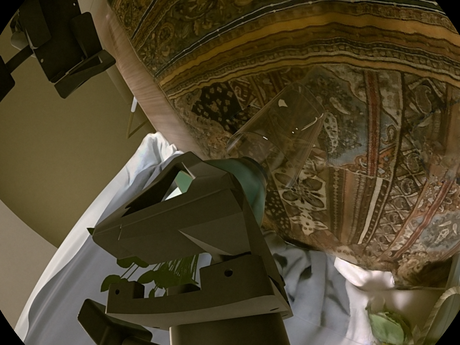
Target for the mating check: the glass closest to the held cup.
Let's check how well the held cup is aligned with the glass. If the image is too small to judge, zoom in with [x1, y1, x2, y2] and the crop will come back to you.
[190, 80, 330, 220]
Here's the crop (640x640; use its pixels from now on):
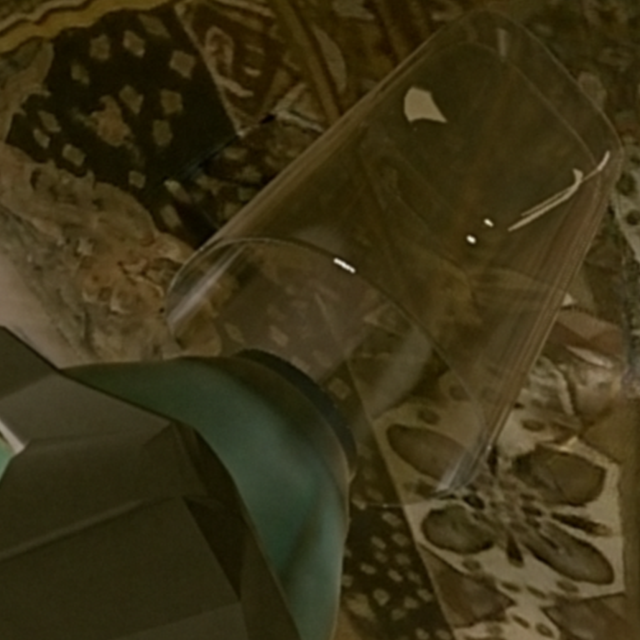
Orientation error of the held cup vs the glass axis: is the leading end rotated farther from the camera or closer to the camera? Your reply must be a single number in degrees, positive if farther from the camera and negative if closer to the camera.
1
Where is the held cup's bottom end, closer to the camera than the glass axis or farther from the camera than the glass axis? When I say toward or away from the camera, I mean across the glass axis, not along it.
farther
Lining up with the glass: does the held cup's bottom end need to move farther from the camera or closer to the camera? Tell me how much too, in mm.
closer, 3 mm
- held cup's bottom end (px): (287, 420)
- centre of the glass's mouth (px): (314, 386)
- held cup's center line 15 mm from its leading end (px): (235, 470)
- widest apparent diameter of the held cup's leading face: 175 px
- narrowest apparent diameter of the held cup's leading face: 88 px
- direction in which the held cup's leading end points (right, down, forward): [0.68, -0.60, 0.42]
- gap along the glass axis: 8 mm
